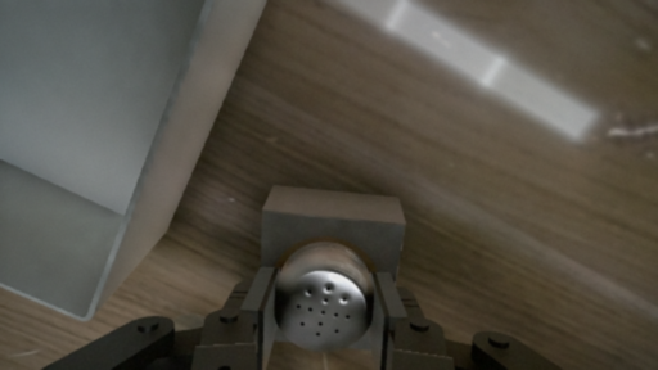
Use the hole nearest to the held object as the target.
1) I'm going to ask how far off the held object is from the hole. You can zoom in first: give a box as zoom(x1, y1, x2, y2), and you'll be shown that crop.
zoom(230, 210, 390, 370)
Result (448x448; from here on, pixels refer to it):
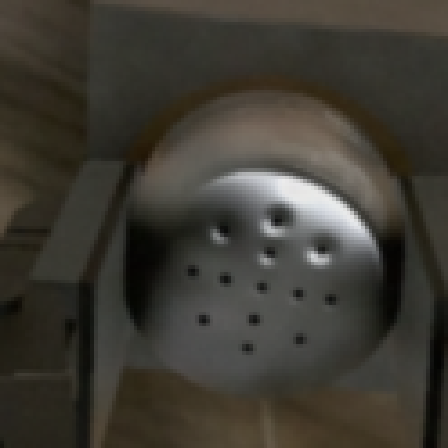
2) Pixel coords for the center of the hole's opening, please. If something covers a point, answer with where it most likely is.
(268, 209)
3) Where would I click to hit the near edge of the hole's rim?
(277, 95)
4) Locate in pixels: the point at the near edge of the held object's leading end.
(276, 89)
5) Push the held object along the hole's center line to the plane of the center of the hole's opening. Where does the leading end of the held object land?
(268, 186)
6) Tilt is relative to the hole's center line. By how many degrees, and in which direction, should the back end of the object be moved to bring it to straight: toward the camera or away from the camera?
10°, away from the camera
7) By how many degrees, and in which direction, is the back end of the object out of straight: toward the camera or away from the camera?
10°, toward the camera
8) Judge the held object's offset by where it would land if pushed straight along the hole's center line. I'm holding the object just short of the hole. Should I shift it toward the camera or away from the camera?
I should shift it away from the camera.
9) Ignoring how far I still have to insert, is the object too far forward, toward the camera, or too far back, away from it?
It's too far forward.
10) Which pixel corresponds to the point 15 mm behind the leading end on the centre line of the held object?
(263, 264)
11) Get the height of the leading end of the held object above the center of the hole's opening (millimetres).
6
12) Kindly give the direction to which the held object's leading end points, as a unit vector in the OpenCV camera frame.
[0.02, -0.20, 0.98]
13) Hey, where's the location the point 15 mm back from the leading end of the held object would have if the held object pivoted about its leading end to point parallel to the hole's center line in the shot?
(260, 283)
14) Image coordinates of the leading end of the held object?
(266, 211)
